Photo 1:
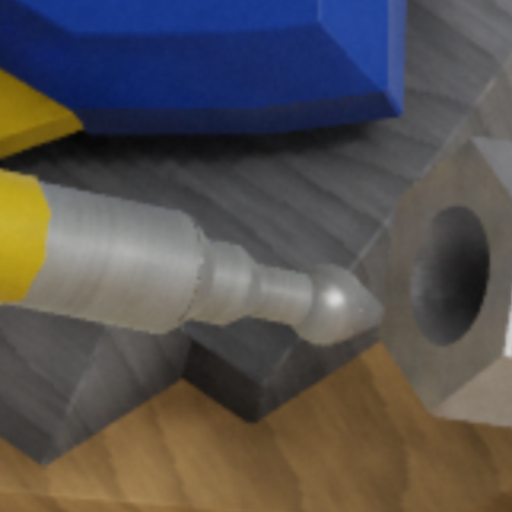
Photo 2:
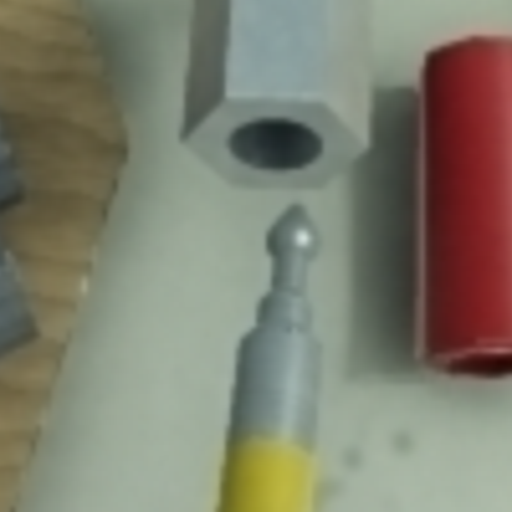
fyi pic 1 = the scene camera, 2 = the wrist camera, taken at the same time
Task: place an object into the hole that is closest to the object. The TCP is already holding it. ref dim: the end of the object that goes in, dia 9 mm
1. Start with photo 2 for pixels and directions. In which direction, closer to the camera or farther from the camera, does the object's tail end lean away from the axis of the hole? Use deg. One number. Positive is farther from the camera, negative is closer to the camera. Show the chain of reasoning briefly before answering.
If it were straight, the object would be seen about 59° from end-on
It's seen about 58° from end-on
Its tail end leans 59 - 58 = 1° closer to the camera, so its leading end points farther from the camera
Answer: -1
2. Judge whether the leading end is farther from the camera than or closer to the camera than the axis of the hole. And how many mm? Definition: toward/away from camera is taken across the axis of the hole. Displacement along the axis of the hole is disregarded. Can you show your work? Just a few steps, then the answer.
Photo 2: leading end at (297, 207), hole at (275, 145)
Photo 1: leading end at (378, 315), hole at (450, 275)
Let g be the gap along the axis, d the offset away from photo 2's camera, and s the offset to the right in photo 2
s ≈ 2.7 mm
In photo 2 it looks 6.6 mm out along the axis: 0.83 g + 0.55 d = 6.6
In photo 1 it looks 3.7 mm across the axis (down is positive): 0.85 d + 0.52 s = 3.7
Solving: g = 6.2 mm, d = 2.7 mm
Answer: Farther, 2.7 mm
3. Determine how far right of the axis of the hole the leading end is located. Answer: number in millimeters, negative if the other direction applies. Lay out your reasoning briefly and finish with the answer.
Leading end at (297, 207), hole at (275, 145)
Gap along the axis ≈ 6.2 mm
Pushed straight in, it lands at (299, 159)
Its miss has a component of 24.7 px right
Scale that way ≈ 9.04 px/mm
Offset = 24.7 / 9.04 = 2.7 mm
Answer: 2.7
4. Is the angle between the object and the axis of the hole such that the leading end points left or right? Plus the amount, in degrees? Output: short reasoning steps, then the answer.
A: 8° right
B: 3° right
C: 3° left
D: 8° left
Leading end at (297, 207)
20 mm back along its center line: (279, 369)
If it were straight, that would be at (290, 371)
The difference has a component of 11.6 px left
At about 9.71 px/mm, that's 11.6 / 9.71 = 1.2 mm
Its tail end leans asin(1.2 / 20) = 3° that way, so its leading end points right
Answer: B
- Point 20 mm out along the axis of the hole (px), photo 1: (219, 240)
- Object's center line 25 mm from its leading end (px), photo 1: (80, 254)
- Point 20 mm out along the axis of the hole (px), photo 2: (267, 305)
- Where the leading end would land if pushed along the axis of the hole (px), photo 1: (449, 326)
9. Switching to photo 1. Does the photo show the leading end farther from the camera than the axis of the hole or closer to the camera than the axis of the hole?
Closer
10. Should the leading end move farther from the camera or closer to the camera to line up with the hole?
Farther
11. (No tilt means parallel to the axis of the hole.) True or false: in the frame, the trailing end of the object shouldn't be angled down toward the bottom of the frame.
False
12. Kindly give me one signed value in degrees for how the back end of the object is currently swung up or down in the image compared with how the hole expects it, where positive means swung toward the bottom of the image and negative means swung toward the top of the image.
-3°
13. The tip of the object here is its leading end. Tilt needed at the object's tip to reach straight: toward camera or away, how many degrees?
Away, 2°
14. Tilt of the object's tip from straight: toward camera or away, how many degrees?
Toward, 2°
